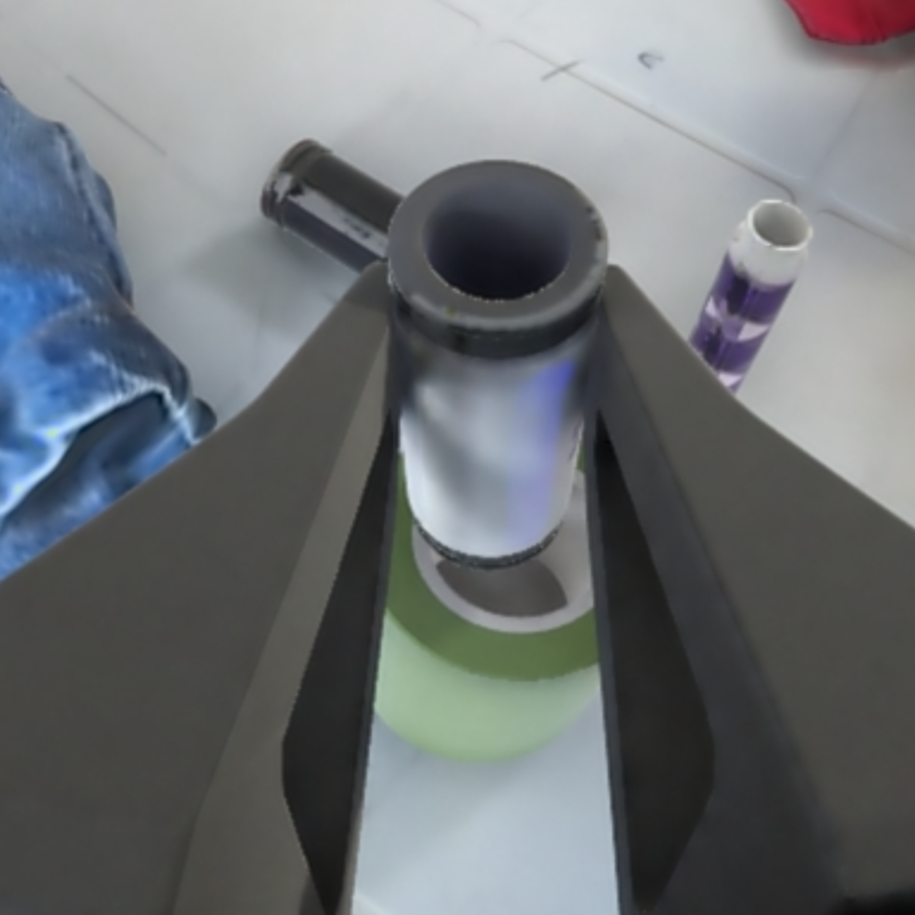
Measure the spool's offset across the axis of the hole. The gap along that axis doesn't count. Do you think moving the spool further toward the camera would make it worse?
No
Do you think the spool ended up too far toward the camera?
No
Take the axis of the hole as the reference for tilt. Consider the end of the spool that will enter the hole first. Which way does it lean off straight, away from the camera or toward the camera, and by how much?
Away from the camera, 2°
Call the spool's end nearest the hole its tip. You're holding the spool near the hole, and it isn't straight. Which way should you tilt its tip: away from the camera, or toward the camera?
toward
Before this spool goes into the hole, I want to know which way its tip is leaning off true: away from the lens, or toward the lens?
Away from the lens
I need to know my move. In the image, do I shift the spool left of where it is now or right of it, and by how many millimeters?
Right of it, 4.8 mm
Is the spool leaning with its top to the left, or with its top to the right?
Top to the left
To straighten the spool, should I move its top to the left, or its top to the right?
Top to the right
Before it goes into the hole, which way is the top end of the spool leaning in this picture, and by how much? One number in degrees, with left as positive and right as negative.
5°
